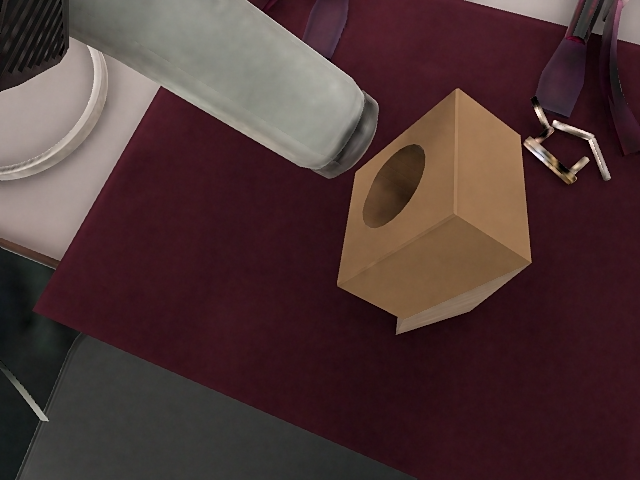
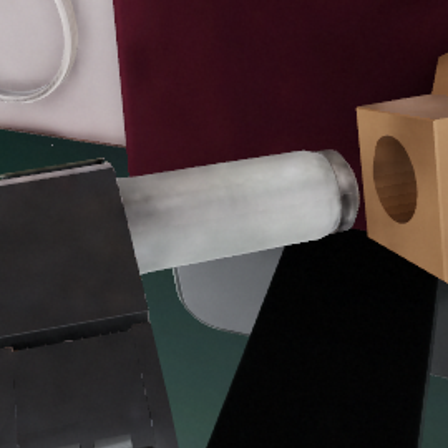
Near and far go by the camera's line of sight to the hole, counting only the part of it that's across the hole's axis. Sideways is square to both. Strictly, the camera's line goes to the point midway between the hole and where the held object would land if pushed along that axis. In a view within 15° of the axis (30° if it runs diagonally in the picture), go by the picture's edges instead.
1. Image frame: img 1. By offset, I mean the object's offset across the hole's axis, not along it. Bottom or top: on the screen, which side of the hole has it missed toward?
top
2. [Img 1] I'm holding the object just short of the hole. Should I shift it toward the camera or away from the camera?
I should shift it away from the camera.
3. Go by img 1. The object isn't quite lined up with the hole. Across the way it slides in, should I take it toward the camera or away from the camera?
away
